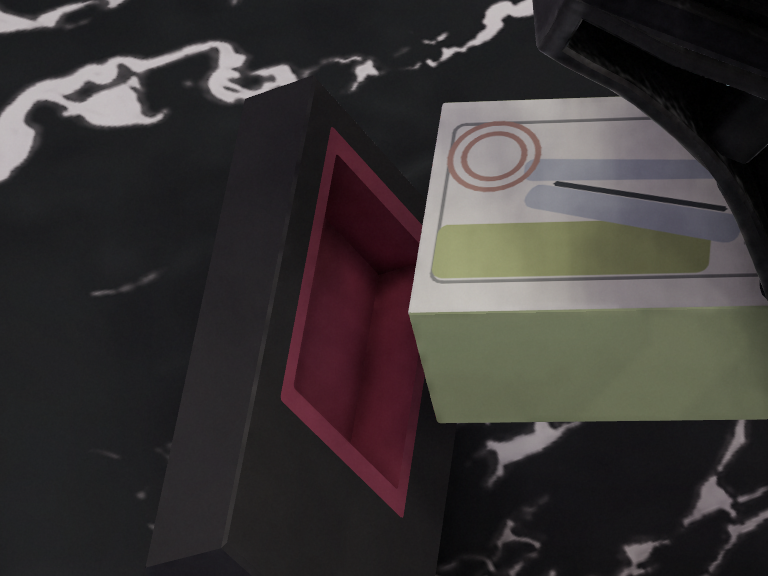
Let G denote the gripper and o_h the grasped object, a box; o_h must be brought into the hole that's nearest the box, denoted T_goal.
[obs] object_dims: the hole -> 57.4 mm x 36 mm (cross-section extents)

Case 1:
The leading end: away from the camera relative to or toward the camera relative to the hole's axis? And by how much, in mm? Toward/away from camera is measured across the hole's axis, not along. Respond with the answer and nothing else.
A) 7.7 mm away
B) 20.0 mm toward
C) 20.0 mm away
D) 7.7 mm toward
D
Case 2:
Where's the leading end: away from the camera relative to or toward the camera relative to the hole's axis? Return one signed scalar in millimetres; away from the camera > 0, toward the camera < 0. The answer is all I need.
-7.7
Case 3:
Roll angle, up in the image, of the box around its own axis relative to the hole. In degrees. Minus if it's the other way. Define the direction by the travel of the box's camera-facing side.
2.8
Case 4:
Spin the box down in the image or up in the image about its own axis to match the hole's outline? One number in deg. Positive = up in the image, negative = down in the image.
-2.8
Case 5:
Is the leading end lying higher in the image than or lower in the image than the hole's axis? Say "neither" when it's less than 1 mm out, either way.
Higher
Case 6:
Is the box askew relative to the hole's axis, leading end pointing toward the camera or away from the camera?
Toward
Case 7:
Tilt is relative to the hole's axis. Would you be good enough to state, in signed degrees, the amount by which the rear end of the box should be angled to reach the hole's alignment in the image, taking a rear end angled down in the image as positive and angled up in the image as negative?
-15.0°
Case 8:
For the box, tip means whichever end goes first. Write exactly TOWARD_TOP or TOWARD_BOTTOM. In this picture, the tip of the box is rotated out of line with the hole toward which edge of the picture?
TOWARD_TOP
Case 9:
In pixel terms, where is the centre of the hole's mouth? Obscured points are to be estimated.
[366, 319]
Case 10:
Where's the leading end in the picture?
[439, 261]
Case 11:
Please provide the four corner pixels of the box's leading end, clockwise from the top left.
[441, 101], [468, 215], [436, 424], [407, 312]
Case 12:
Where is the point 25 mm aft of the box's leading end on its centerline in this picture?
[570, 258]
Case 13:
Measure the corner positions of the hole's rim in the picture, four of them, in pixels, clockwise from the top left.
[336, 152], [433, 258], [397, 490], [293, 387]
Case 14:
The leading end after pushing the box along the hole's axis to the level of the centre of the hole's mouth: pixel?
[337, 292]
